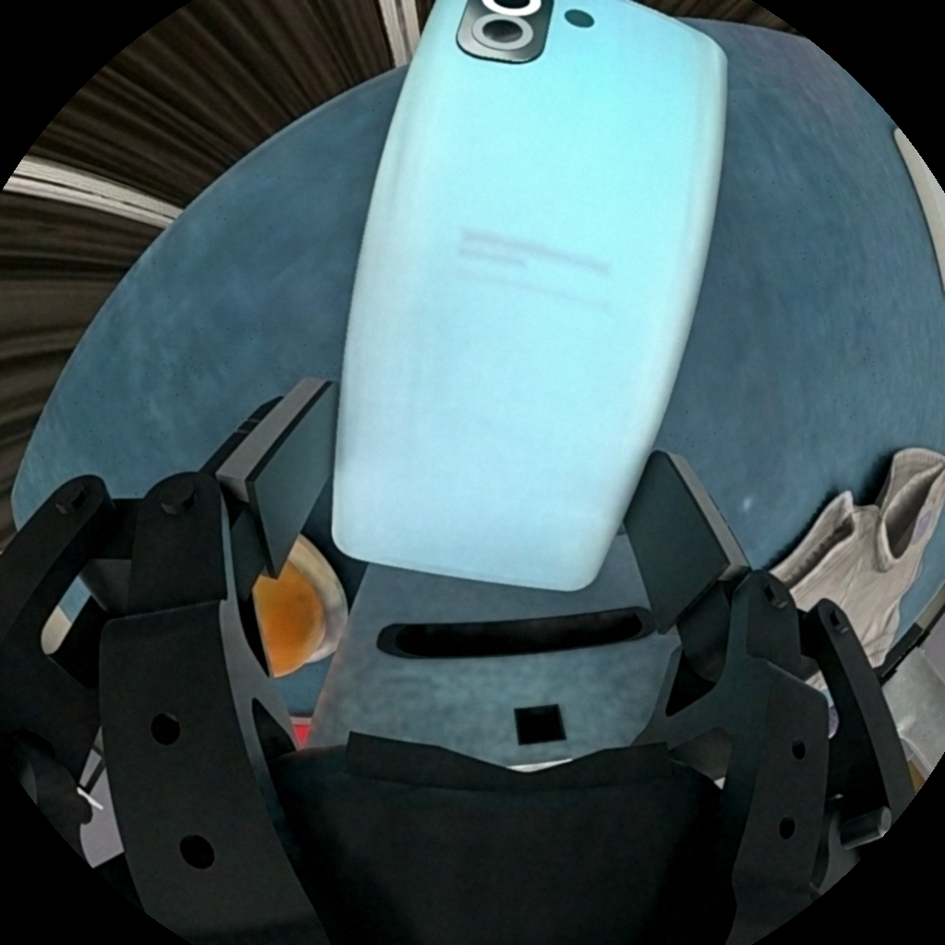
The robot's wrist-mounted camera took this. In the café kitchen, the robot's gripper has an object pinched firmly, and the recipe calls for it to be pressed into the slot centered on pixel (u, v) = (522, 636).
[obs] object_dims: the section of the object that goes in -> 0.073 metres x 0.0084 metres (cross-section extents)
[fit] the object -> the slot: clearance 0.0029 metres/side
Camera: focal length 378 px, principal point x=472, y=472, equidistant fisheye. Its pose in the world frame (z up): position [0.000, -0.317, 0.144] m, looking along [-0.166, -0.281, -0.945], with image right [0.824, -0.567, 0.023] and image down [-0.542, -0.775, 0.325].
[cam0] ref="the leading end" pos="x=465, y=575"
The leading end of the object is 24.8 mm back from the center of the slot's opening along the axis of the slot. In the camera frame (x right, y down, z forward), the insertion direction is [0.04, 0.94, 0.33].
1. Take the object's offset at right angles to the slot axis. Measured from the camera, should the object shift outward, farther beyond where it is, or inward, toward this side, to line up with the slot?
Outward

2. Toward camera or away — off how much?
1.5 mm toward the camera.
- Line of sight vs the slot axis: 46°

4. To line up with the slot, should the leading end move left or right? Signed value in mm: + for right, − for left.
+16.3

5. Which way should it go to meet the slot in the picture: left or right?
Right

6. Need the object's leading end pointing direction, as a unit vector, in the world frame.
[-0.71, -0.70, -0.11]

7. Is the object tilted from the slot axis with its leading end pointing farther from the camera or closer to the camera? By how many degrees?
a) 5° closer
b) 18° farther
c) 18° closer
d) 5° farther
d

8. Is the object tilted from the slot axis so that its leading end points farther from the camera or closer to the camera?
Farther

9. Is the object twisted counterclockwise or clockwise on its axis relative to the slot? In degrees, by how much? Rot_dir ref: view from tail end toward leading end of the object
Clockwise, 1°

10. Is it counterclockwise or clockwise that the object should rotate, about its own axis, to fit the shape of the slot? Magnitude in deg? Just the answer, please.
Counterclockwise, 1°
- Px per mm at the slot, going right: 3.2

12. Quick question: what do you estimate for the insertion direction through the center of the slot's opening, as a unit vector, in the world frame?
[-0.54, -0.84, 0.00]

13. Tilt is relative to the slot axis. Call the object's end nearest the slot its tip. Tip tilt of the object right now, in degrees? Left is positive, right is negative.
+13°
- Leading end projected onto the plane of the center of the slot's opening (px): x=469, y=640

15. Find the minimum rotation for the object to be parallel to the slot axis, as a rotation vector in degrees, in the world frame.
[-5, 3, 13]
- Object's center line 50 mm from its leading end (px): x=508, y=392
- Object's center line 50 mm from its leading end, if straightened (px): x=455, y=384
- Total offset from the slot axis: 16.4 mm
